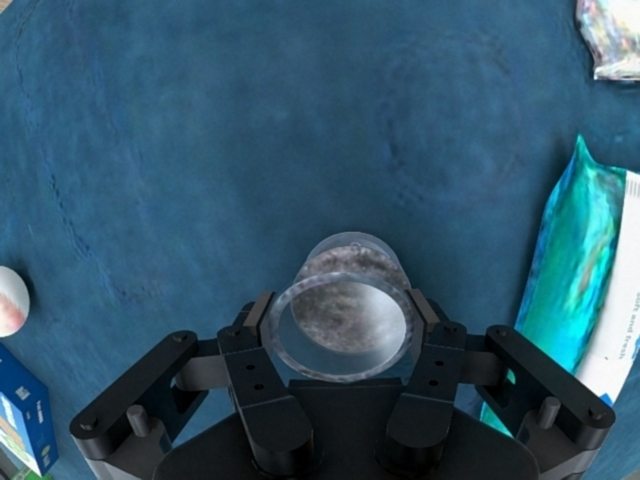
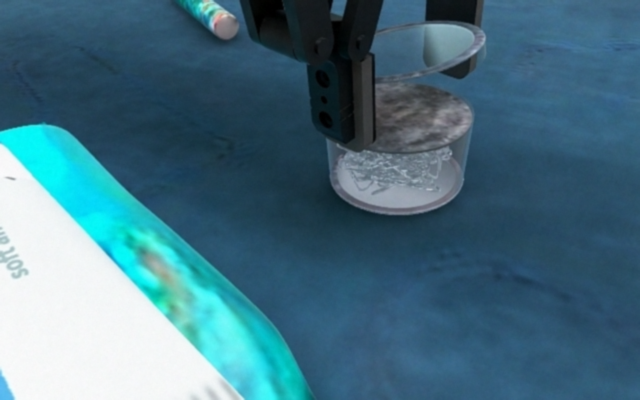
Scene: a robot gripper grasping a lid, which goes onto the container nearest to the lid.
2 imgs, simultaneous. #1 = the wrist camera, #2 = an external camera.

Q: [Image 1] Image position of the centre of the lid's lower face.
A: (341, 325)
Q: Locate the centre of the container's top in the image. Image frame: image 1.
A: (351, 303)
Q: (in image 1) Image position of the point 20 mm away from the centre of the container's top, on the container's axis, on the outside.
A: (350, 324)
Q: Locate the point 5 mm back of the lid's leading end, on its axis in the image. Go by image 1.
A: (341, 333)
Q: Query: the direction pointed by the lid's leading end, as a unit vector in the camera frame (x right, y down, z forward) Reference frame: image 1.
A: [0.04, -0.44, 0.90]
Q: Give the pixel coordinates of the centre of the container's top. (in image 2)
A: (398, 113)
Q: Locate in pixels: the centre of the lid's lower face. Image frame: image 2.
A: (404, 63)
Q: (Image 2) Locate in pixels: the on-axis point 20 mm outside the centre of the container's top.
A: (399, 66)
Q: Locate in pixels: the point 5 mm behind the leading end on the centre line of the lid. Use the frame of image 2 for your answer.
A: (402, 51)
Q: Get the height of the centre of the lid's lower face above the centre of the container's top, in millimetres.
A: 19 mm
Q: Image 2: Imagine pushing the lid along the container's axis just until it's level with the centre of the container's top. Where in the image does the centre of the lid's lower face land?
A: (402, 109)
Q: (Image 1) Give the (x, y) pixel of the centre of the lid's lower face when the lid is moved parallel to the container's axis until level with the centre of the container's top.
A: (343, 305)
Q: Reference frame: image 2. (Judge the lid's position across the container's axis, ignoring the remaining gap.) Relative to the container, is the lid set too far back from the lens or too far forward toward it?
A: Too far back from the lens, 4 mm.
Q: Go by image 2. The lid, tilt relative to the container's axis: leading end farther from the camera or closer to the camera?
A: closer
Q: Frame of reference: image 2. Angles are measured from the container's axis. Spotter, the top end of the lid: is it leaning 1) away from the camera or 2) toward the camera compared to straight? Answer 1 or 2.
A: 1
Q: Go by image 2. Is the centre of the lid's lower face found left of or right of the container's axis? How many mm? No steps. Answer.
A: right, 2 mm
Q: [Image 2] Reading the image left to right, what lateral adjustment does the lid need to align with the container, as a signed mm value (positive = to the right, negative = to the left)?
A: -2 mm
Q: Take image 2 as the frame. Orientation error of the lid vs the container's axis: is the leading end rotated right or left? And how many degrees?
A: right, 11°
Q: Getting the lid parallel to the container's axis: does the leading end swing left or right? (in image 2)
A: left
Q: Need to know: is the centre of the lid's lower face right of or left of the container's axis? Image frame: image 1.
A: left
